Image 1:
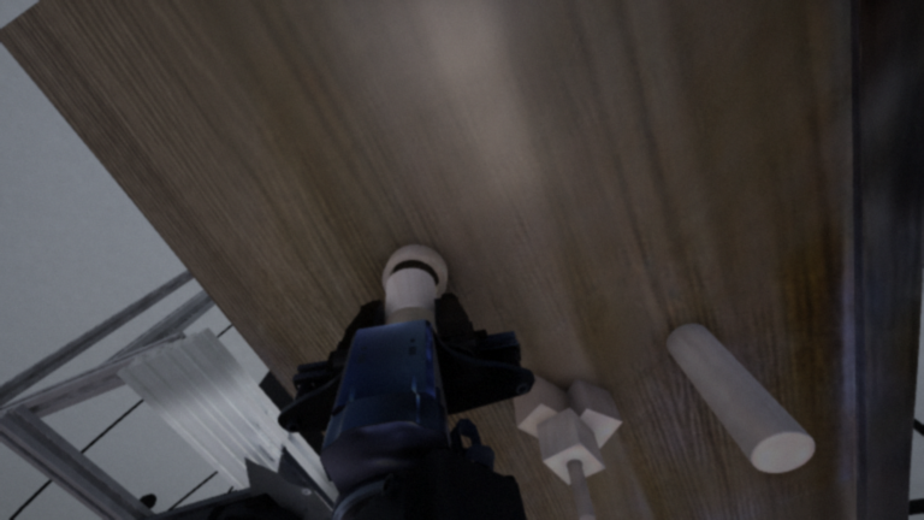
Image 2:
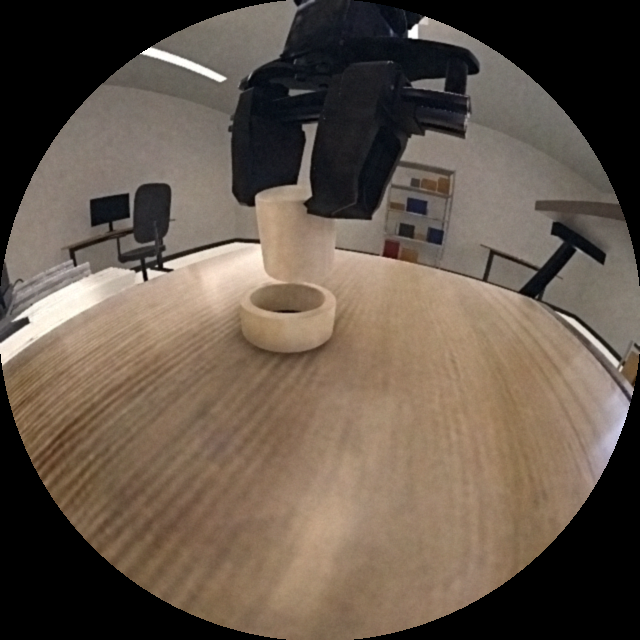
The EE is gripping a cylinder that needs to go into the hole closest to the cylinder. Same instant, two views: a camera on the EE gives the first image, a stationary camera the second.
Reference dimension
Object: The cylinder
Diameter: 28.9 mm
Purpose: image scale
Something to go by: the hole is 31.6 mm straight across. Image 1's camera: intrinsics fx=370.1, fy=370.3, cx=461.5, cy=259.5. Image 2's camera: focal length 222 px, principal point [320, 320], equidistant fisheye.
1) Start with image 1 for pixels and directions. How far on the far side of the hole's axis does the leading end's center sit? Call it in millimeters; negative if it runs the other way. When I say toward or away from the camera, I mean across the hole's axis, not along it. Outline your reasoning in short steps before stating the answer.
Image 1: leading end at [410, 286], hole at [413, 283]
Image 2: leading end at [298, 263], hole at [287, 295]
Let g be the gap along the axis, d the offset away from image 1's camera, and s the offset to the right in image 1
s ≈ -1.1 mm
In image 1 it looks 2.3 mm out along the axis: 0.5 g + 0.87 d = 2.3
In image 2 it looks 13.5 mm out along the axis: 0.93 g - 0.13 d - 0.35 s = 13.5
Solving: g = 13.4 mm, d = -5.1 mm
Answer: -5.1

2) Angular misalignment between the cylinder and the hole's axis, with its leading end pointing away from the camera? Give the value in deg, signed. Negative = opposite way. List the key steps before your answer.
Leading end at [410, 286]
20 mm back along its center line: [411, 310]
If it were straight, that would be at [405, 303]
The difference has a component of 5.8 px farther from the camera
At about 1.54 px/mm, that's 5.8 / 1.54 = 3.8 mm
Its back end leans asin(3.8 / 20) = 11° that way, so its leading end points closer to the camera
Answer: -11

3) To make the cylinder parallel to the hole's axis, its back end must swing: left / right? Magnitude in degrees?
left, 13°
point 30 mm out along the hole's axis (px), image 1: [405, 308]
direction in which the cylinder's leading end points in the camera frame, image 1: [-0.13, -0.63, 0.77]
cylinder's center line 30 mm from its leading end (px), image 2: [296, 191]
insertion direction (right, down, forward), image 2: [-0.07, 0.88, 0.47]
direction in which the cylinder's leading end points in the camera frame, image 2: [-0.01, 0.70, 0.71]
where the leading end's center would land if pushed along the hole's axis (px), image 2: [297, 293]
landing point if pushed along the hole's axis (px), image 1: [414, 275]

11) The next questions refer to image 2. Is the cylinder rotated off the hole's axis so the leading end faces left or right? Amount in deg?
right, 5°

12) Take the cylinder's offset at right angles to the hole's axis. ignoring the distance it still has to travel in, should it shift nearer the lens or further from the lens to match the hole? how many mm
nearer the lens, 2.9 mm

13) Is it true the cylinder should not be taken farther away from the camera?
Yes
